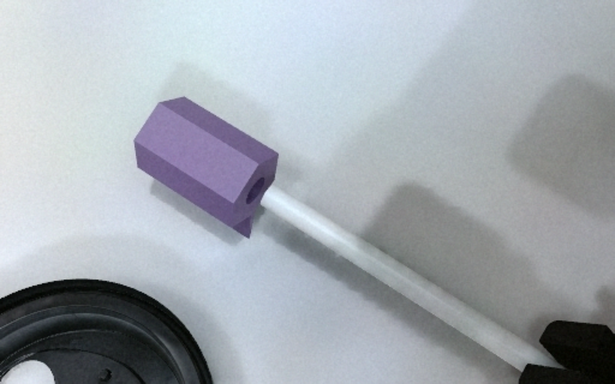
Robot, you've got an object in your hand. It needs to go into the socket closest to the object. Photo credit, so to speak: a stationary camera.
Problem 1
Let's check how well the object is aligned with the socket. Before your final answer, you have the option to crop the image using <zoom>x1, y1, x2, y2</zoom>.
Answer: <zoom>210, 140, 340, 270</zoom>
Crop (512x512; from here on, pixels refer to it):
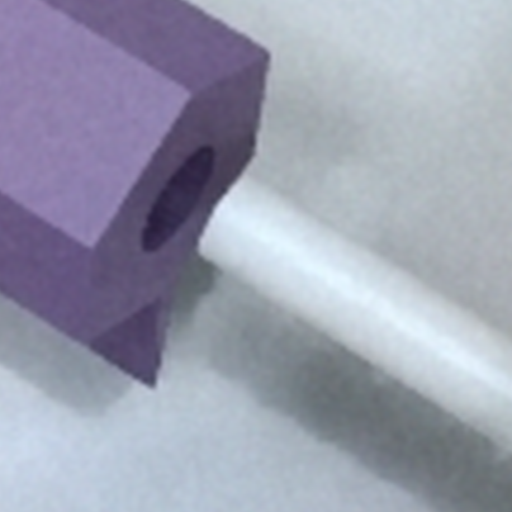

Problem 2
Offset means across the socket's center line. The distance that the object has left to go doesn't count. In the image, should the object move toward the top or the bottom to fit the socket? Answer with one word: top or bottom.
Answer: bottom

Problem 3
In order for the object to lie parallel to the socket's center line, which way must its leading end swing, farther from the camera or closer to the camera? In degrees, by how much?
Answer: farther, 1.5 degrees

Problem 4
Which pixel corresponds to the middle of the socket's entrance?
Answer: (178, 198)

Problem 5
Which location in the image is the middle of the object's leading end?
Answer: (225, 214)

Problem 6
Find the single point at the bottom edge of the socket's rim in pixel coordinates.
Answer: (145, 252)

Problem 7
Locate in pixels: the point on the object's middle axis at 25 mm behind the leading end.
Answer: (492, 385)

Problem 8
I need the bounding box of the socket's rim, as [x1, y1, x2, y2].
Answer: [141, 144, 215, 252]

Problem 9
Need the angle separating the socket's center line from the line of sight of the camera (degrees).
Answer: 73.4 degrees

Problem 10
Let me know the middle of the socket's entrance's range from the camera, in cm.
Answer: 19.2 cm

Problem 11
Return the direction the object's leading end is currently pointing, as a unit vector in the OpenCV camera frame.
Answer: [-0.83, -0.52, 0.19]

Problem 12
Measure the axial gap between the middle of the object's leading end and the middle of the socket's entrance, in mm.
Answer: 4.3 mm

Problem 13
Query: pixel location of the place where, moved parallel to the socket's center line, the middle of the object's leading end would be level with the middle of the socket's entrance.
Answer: (180, 186)
